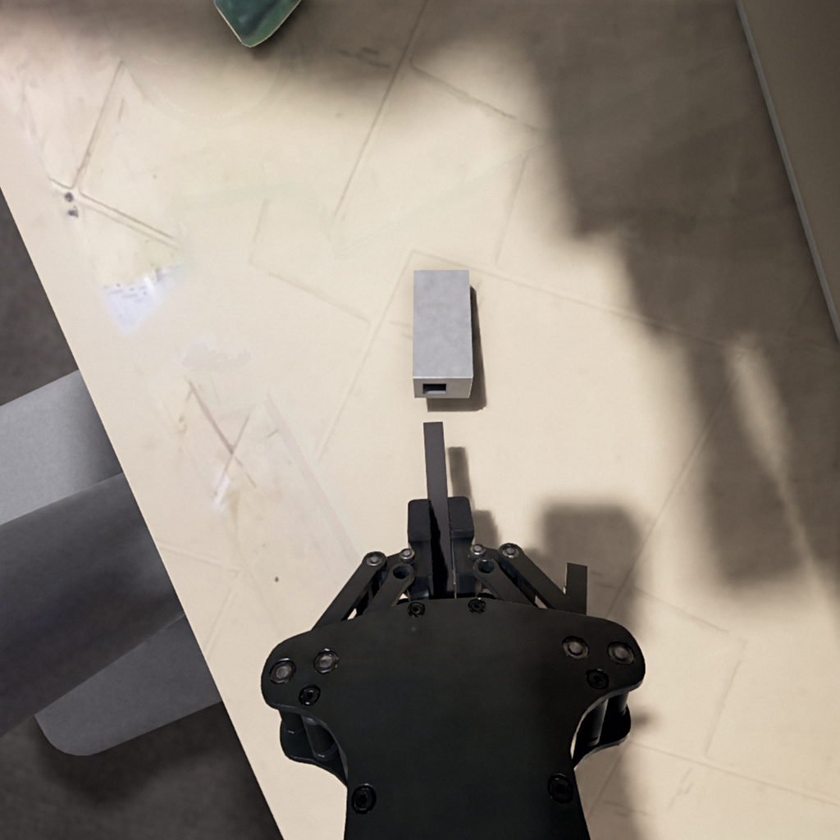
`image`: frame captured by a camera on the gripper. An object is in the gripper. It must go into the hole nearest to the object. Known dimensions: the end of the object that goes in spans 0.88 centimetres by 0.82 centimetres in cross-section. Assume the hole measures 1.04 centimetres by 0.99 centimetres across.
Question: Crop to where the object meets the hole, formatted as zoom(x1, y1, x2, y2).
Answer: zoom(350, 330, 550, 530)
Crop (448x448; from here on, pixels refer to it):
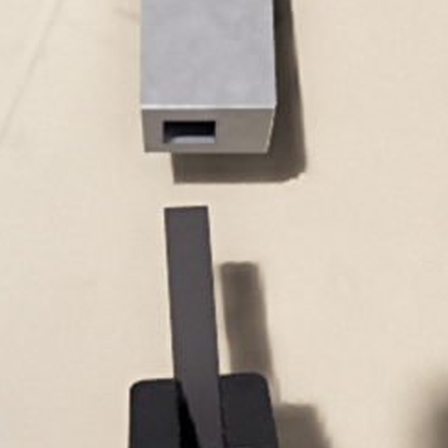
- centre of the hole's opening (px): [189, 132]
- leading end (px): [186, 211]
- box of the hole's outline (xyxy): [162, 120, 216, 143]
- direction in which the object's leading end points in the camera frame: [-0.04, -0.97, 0.25]
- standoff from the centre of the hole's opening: 17.8 mm
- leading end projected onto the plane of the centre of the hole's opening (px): [186, 119]
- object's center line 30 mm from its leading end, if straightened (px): [187, 382]
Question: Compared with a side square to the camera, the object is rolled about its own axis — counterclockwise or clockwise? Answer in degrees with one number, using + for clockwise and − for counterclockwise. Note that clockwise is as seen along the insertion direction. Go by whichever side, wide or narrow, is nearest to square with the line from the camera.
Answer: -1
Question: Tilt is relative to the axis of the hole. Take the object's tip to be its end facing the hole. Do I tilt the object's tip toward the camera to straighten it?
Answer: No.
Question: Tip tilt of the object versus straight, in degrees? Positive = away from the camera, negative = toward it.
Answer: -6°
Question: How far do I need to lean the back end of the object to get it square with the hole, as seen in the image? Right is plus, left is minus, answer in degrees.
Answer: -2°
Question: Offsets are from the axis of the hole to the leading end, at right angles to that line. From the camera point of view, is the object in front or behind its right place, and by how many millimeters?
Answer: In front, 5.7 mm
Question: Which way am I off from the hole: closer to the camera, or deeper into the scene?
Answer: Closer to the camera.
